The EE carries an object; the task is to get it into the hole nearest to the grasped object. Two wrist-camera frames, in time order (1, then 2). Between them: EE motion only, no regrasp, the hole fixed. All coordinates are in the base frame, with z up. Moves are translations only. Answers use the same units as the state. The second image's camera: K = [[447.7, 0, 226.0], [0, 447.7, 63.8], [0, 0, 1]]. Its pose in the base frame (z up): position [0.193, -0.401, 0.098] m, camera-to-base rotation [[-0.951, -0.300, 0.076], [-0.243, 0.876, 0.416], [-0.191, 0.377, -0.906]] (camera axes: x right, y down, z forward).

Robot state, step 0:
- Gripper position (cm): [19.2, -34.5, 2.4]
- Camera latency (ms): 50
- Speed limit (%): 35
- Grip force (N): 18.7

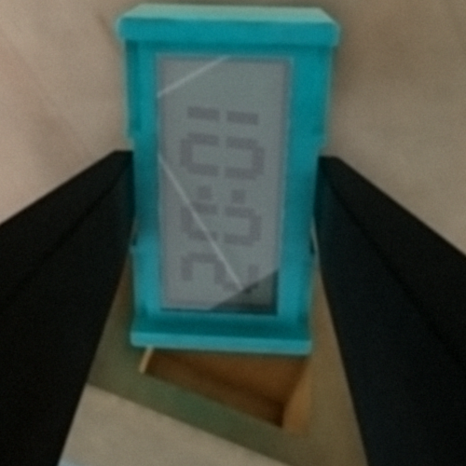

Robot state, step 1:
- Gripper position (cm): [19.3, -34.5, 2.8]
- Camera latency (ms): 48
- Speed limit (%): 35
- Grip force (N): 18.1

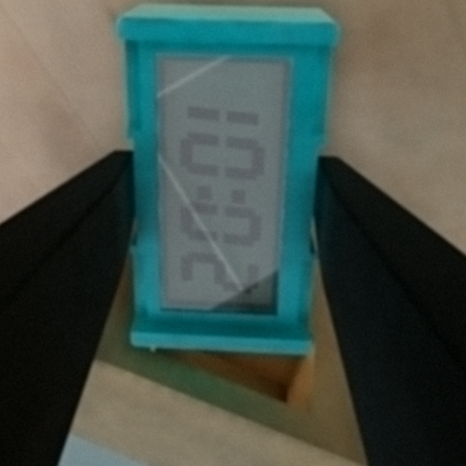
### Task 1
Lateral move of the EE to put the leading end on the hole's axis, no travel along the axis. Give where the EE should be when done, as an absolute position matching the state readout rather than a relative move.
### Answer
[18.8, -34.5, 2.6]

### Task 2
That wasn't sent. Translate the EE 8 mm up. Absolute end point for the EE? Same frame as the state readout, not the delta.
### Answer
[19.3, -34.5, 3.6]
